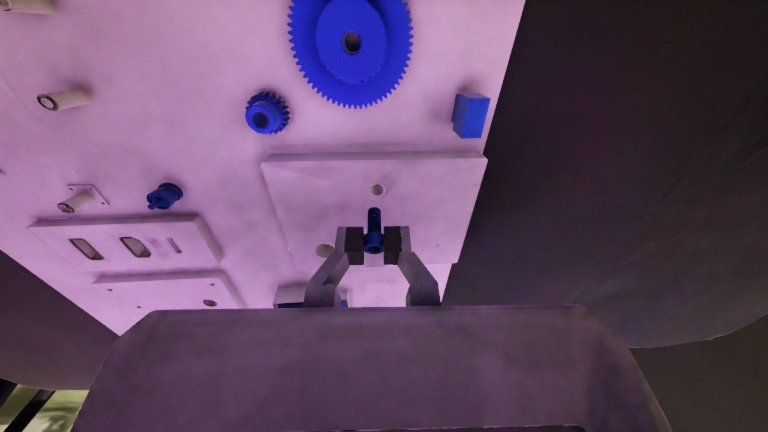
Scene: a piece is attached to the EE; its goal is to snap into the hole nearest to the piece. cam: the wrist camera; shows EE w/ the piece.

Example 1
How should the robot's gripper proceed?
Swing the piece's tail end 4° to the right and 15° nearer to the camera, pivoting on its leading end. Move the piece 3.1 mm to the right and 0.8 mm nearer to the camera. Then slide it straight in.
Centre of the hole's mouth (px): (377, 190)
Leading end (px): (374, 210)
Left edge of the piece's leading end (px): (367, 210)
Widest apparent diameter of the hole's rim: 13 px
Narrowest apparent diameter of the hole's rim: 11 px
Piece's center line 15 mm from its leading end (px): (373, 230)
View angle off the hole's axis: 31°
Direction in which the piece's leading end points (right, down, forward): [-0.01, -0.79, 0.61]
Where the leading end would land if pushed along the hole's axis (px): (372, 191)
